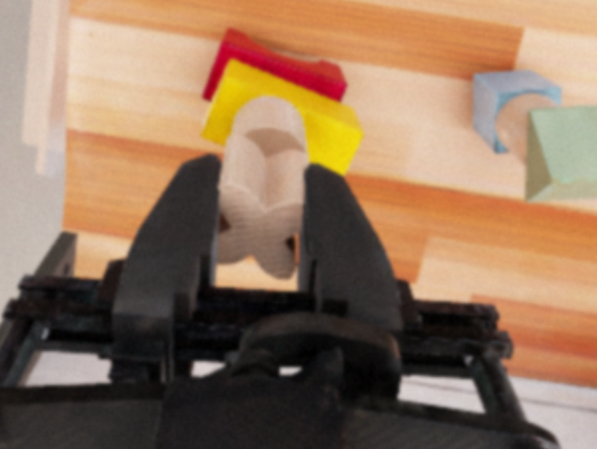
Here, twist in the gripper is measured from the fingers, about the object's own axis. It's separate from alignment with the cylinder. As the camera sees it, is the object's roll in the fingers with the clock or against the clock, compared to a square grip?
with the clock
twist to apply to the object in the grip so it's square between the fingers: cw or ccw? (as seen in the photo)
ccw
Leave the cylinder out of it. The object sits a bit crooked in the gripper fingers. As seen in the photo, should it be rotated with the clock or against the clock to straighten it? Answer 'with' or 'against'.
against
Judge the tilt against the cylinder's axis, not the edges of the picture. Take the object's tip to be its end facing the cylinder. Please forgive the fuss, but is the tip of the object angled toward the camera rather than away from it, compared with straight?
Yes
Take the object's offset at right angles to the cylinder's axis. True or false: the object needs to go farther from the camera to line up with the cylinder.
True
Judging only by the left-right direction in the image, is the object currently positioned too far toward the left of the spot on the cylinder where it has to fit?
Yes
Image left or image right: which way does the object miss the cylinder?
Image left
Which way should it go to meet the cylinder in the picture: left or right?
Right
